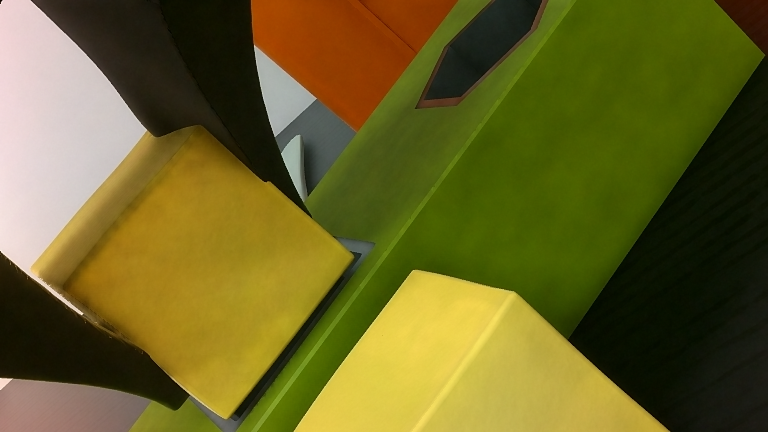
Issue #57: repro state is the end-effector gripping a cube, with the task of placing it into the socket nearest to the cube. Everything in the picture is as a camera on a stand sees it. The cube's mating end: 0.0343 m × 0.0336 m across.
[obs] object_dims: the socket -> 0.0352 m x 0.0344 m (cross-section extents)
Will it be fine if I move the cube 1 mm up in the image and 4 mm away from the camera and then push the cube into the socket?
Not yet. Tilt the cube's back end 2.4° down in the image and 3.7° away from the camera, pivoting on its leading end. Twist it 2.4° clockwise, as seen from its back end. Then make that move, and guide it straight in.
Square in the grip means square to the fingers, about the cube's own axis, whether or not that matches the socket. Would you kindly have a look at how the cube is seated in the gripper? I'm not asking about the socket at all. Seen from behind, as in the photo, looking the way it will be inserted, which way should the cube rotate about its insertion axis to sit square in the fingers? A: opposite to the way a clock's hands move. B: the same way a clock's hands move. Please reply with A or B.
A
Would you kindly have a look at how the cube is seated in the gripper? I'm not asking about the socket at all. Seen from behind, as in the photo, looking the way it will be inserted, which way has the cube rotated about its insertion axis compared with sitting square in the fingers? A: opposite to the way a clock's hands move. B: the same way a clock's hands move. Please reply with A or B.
B
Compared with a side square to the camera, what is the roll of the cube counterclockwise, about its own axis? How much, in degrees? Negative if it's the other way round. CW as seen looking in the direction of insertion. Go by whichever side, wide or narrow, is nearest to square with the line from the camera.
5.9
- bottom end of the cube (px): (259, 323)
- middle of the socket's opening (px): (272, 323)
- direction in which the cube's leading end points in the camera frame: [0.67, 0.64, 0.37]
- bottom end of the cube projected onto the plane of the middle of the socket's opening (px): (273, 333)
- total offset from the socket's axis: 4 mm
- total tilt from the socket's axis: 4.4°
